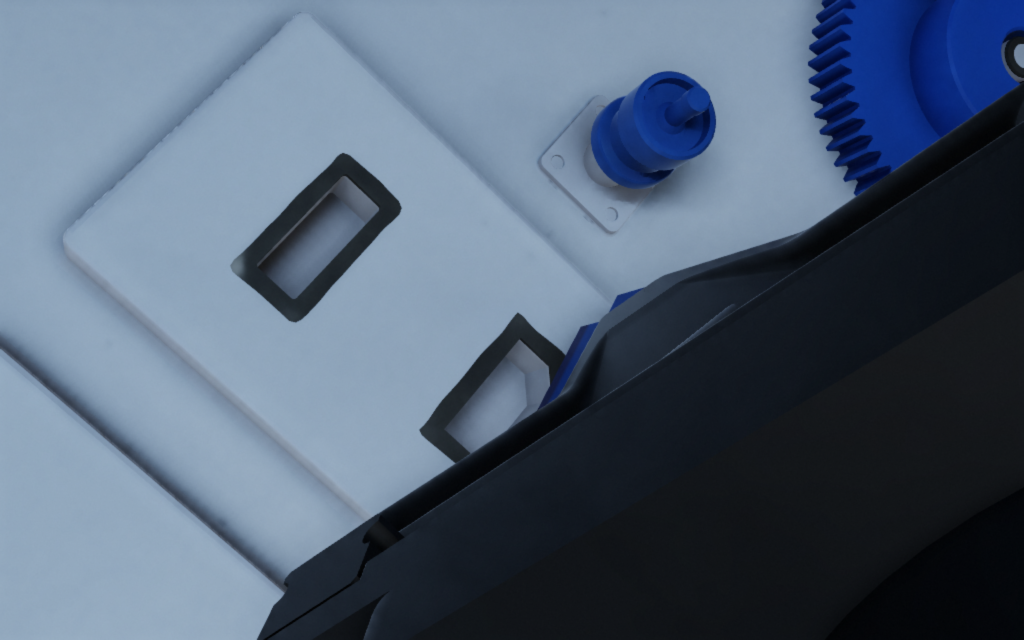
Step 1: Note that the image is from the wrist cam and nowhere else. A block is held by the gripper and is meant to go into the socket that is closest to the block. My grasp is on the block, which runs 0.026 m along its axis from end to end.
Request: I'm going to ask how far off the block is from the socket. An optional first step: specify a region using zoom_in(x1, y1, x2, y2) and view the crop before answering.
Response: zoom_in(430, 250, 770, 590)
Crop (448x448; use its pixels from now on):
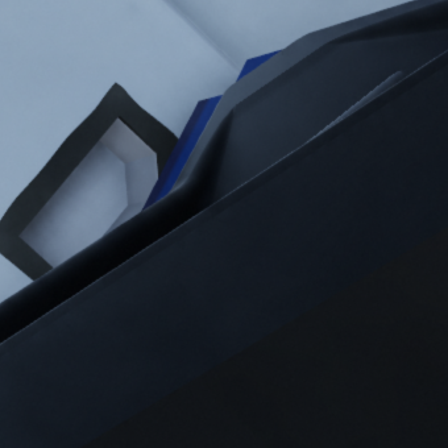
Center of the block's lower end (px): (193, 179)
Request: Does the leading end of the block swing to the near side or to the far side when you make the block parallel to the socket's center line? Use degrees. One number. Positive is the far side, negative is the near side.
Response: 11
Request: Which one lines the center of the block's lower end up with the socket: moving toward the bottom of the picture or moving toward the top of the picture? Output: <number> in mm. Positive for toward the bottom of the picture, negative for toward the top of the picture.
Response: 0
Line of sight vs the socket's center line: 20°
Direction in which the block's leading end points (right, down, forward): [-0.52, 0.16, 0.84]
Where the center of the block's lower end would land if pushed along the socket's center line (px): (179, 182)
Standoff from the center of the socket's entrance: 4 mm
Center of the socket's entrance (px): (100, 205)
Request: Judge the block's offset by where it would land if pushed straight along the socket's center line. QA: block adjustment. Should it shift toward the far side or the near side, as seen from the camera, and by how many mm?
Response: Near side, 10 mm
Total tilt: 12°
